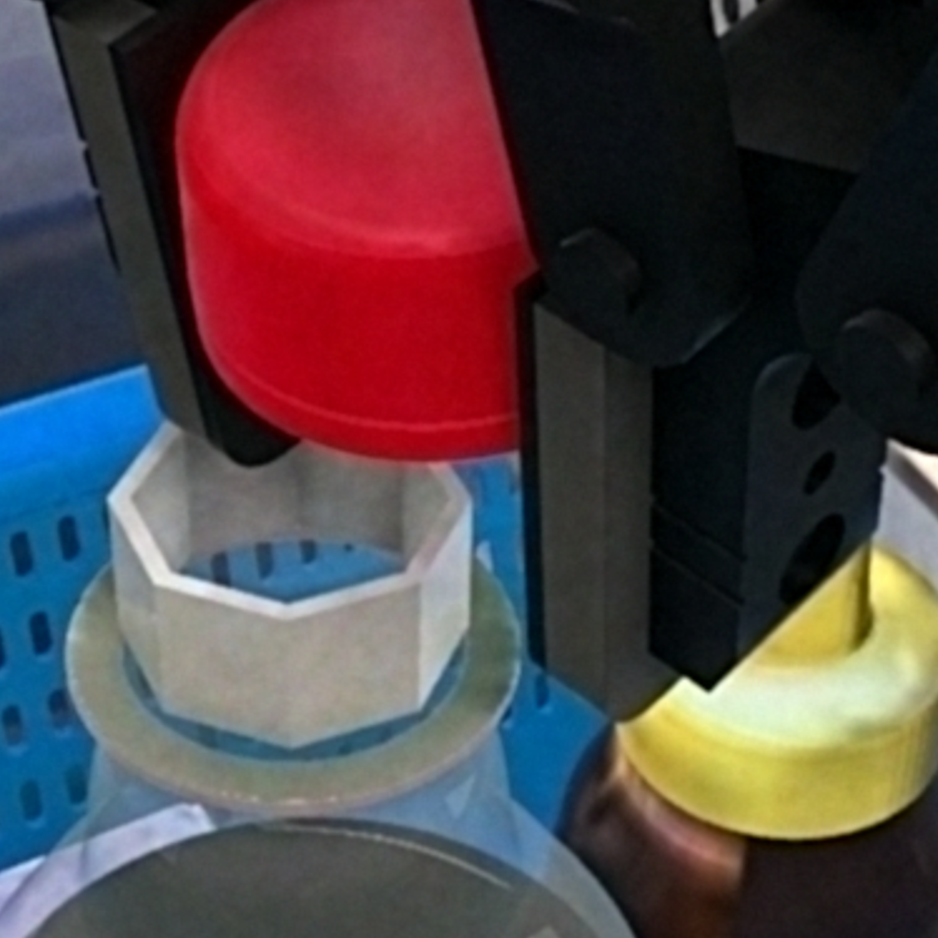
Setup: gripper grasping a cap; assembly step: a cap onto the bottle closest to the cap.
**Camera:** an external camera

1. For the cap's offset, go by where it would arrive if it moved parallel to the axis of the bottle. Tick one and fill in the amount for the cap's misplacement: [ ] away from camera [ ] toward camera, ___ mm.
Toward camera, 9.1 mm
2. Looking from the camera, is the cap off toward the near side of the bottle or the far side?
Near side
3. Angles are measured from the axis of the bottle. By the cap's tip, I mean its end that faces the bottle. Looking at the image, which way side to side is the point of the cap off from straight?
Right
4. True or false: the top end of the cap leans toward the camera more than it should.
True
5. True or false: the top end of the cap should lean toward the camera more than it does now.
False
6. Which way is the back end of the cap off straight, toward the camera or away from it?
Toward the camera, by 7°.
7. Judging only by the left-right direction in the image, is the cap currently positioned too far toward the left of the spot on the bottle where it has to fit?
No
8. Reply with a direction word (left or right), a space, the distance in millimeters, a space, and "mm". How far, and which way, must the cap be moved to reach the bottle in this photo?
left 10.2 mm
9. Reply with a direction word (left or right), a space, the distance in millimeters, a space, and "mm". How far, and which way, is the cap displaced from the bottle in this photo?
right 10.2 mm
